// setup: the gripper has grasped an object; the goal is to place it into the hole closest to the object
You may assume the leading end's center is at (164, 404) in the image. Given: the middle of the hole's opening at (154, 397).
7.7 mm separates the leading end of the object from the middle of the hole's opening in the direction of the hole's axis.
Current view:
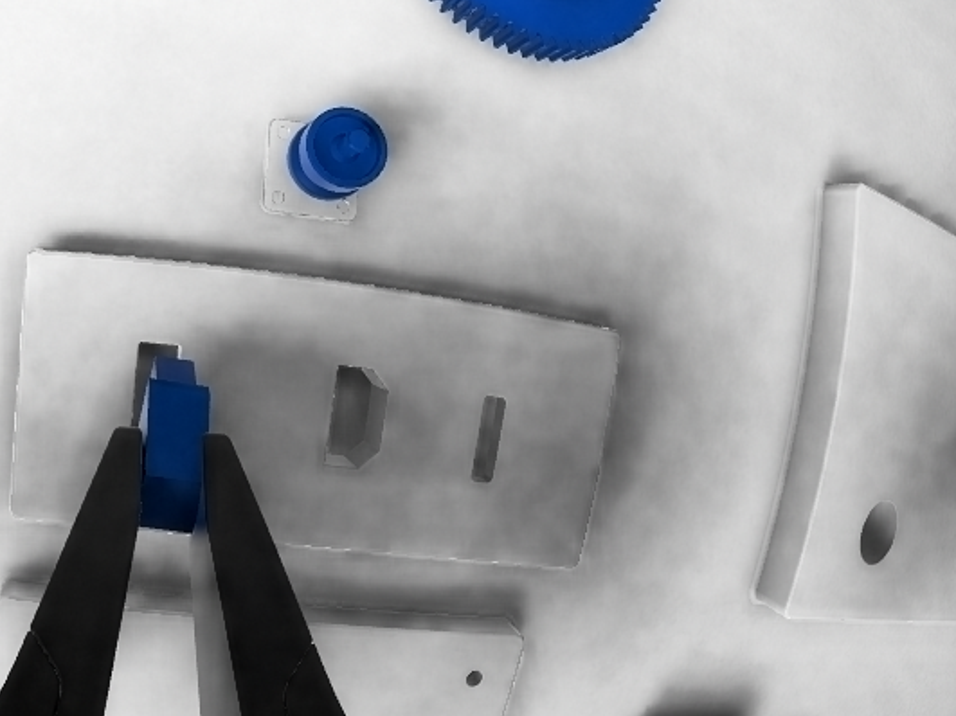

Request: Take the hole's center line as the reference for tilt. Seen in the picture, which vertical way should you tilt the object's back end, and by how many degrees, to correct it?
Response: Up, 25°
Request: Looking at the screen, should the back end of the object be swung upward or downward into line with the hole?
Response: upward
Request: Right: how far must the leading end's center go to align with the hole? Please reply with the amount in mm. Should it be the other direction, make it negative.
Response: -2
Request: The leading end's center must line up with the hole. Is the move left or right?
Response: left
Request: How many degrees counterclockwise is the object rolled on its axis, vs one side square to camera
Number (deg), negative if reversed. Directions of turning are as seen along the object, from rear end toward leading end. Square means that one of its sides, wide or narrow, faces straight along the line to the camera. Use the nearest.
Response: -13
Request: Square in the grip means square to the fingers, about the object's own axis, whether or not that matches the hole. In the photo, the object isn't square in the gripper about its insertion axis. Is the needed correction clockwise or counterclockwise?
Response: Counterclockwise
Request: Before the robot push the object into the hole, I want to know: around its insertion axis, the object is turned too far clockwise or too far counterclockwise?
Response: Too far clockwise
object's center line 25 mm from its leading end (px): (169, 500)
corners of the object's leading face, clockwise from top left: (155, 355), (194, 361), (172, 449), (136, 444)
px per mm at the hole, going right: 5.6
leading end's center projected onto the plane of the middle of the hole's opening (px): (163, 398)
